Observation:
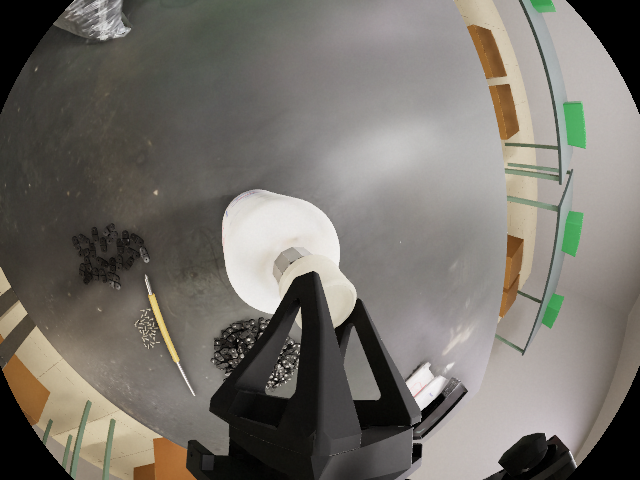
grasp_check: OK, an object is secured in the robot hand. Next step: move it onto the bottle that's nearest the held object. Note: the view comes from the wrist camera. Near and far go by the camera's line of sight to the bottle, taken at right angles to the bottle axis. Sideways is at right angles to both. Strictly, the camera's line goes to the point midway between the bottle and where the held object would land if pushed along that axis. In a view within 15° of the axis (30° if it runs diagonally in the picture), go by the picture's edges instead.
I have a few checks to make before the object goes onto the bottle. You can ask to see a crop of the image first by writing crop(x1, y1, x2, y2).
crop(280, 220, 380, 320)
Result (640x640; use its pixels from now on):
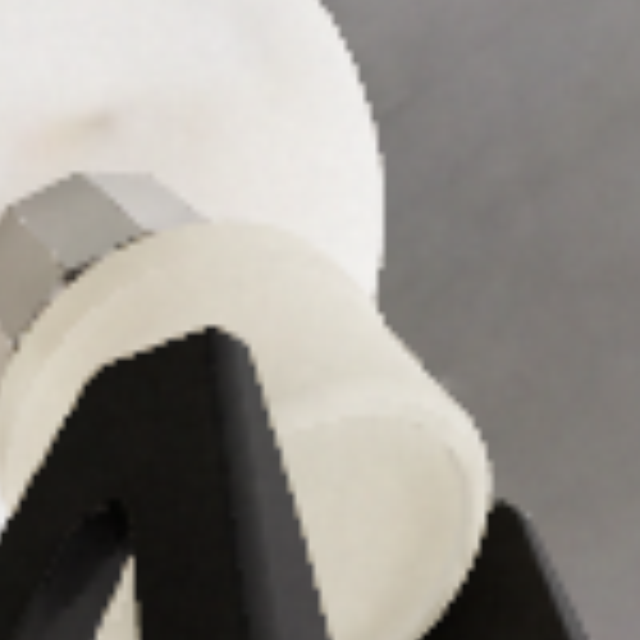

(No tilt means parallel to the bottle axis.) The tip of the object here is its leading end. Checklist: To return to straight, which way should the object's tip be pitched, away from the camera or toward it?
The tip should be pitched 8° away from the camera.

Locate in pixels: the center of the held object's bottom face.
(187, 407)

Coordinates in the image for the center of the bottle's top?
(161, 386)

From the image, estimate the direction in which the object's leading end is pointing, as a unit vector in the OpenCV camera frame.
[-0.43, -0.40, 0.81]

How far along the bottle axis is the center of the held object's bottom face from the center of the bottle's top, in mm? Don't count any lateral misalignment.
5.9 mm

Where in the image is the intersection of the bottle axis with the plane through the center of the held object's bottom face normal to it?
(183, 411)

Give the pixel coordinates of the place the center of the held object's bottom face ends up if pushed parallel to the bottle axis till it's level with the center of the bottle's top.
(164, 382)
